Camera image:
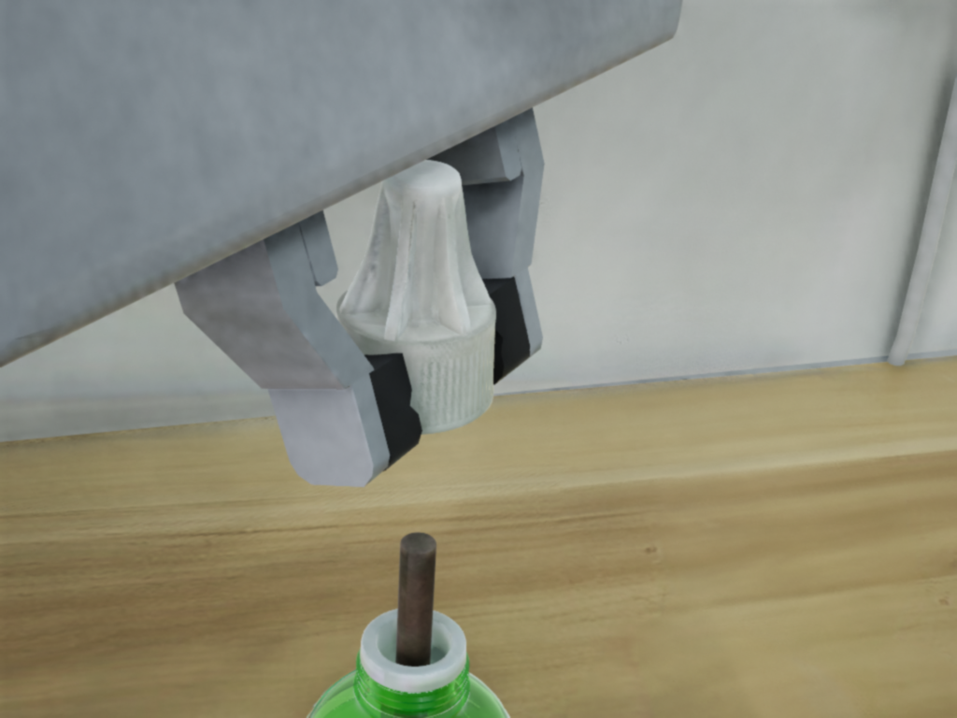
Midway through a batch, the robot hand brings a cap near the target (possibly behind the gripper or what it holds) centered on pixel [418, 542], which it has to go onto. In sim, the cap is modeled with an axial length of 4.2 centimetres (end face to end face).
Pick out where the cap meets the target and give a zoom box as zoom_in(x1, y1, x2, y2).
zoom_in(220, 160, 720, 660)
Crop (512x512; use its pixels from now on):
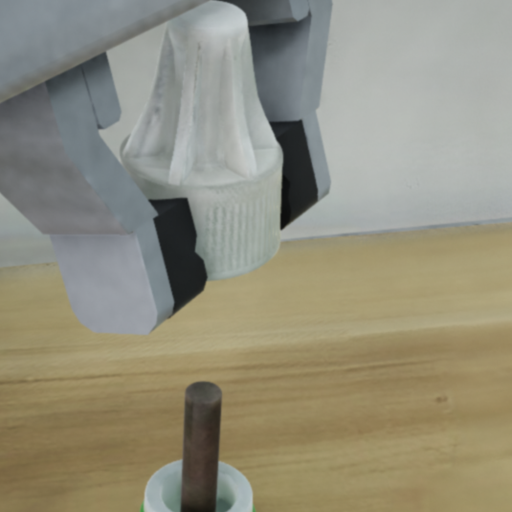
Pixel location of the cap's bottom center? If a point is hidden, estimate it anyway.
x=197, y=239
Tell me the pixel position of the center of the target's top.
x=203, y=391
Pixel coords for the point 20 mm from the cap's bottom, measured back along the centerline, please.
x=201, y=135
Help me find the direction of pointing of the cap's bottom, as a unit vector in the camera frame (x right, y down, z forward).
[-0.06, 0.88, 0.48]
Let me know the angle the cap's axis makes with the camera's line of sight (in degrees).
60
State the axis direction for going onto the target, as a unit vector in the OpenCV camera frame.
[-0.06, 0.87, 0.48]
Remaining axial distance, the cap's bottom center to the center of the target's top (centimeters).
3.12 cm
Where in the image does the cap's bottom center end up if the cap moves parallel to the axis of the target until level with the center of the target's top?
x=191, y=384
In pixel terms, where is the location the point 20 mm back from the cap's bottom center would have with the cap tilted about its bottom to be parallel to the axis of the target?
x=202, y=136
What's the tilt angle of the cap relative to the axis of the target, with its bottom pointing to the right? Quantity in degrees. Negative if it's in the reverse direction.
0
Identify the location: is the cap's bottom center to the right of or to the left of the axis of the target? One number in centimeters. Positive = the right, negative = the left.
-0.23
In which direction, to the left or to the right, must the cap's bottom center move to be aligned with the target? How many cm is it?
0.23 cm right
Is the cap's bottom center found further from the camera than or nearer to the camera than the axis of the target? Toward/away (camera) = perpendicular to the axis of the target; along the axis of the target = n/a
Further
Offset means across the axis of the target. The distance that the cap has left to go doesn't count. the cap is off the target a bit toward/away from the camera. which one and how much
away, 2.1 mm
